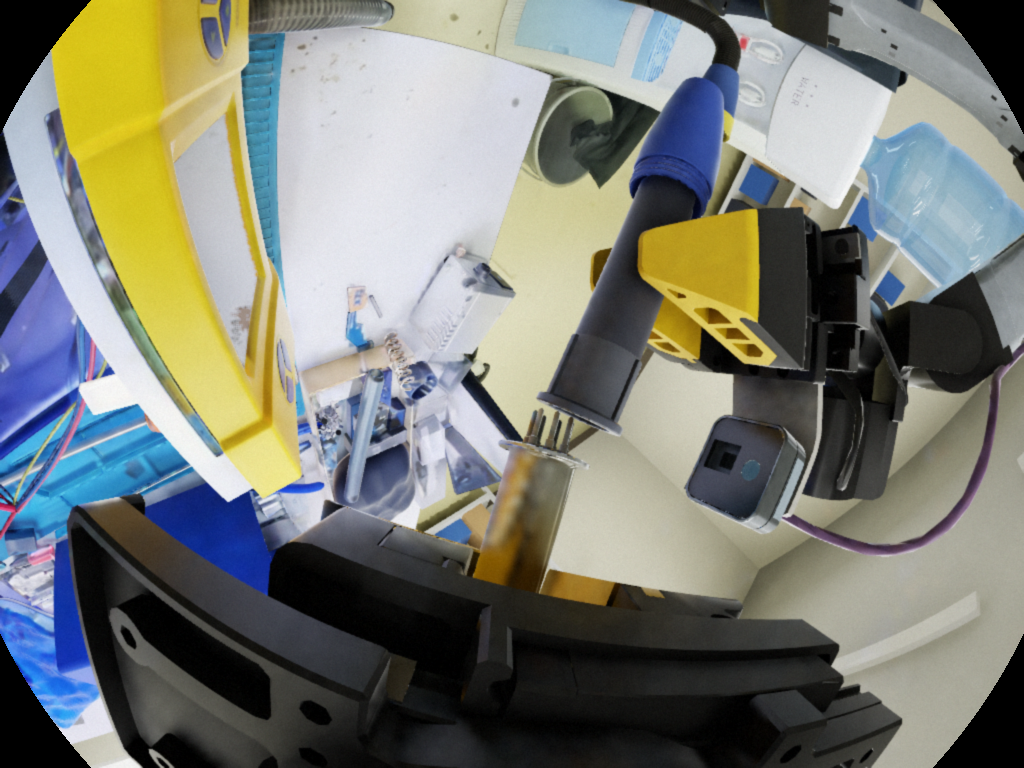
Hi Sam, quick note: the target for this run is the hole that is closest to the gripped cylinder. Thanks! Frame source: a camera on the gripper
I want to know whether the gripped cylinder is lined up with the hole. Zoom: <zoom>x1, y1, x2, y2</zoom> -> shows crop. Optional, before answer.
<zoom>450, 330, 660, 540</zoom>
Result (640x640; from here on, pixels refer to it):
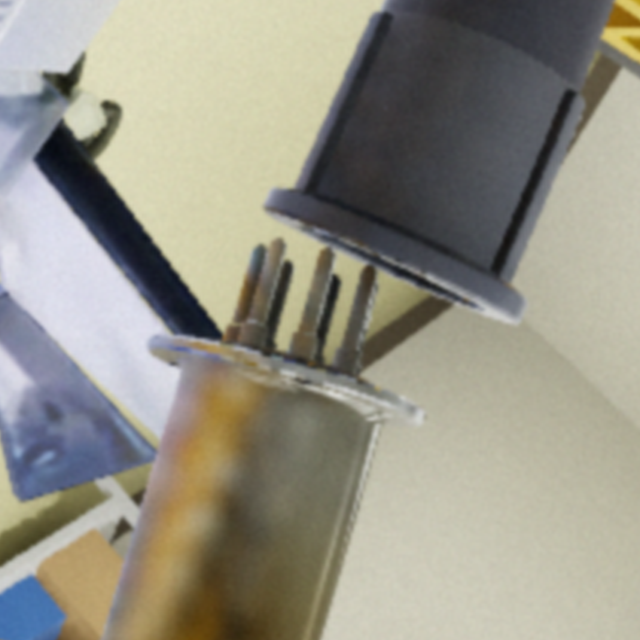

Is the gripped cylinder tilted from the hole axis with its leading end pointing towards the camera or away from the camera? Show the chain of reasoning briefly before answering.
If it were straight, the gripped cylinder would be seen about 88° from end-on
It's seen about 78° from end-on
Its tail end leans 88 - 78 = 10° towards the camera, so its leading end points away from the camera
Answer: Away

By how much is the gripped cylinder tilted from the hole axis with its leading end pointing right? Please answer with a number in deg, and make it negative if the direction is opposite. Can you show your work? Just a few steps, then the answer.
Leading end at [320, 259]
30 mm back along its center line: [239, 544]
If it were straight, that would be at [195, 521]
The difference has a component of 49.9 px right
At about 9.87 px/mm, that's 49.9 / 9.87 = 5.1 mm
Its tail end leans asin(5.1 / 30) = 10° that way, so its leading end points left
Answer: -10
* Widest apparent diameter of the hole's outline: 200 px
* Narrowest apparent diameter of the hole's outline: 11 px
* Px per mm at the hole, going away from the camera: 0.6
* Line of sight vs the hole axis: 87°
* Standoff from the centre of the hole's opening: 2.4 mm
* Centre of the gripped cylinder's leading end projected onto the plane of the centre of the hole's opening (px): [329, 237]
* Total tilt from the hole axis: 14°
